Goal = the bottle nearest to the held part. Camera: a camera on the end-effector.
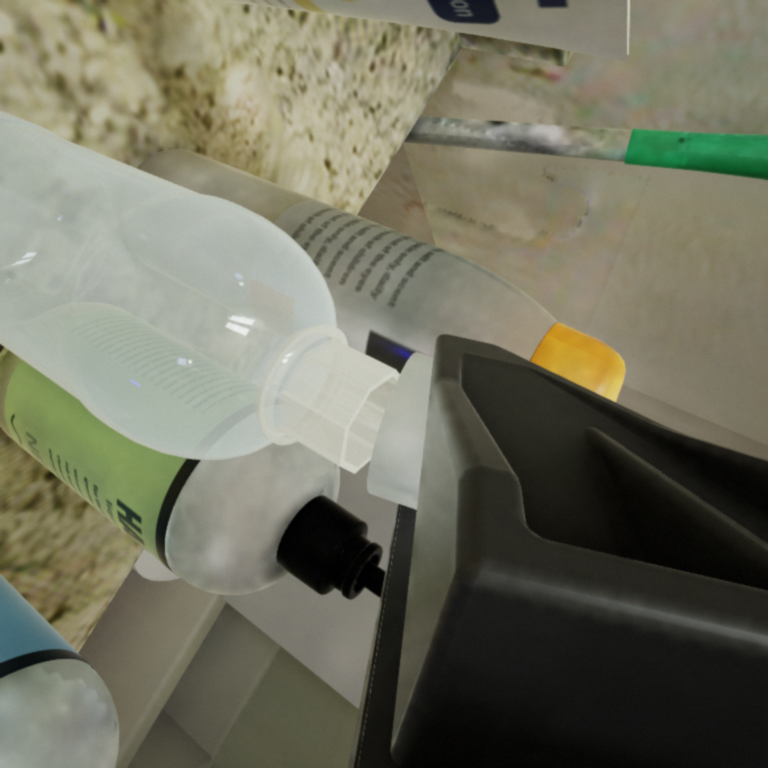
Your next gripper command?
Tilt the held part's rear end 9° down in the image and 12° toward the camera, pivoting on its leading end. Move the held part 2 mm down in the image and 2 mm away from the camera. Then guide it straight on.
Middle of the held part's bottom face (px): (393, 422)
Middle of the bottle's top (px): (374, 422)
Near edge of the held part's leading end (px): (383, 412)
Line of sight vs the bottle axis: 68°
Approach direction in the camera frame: [-0.82, -0.41, 0.39]
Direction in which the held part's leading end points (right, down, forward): [-0.93, -0.30, 0.19]
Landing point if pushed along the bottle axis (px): (375, 412)
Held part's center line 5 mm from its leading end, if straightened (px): (415, 433)
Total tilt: 15°
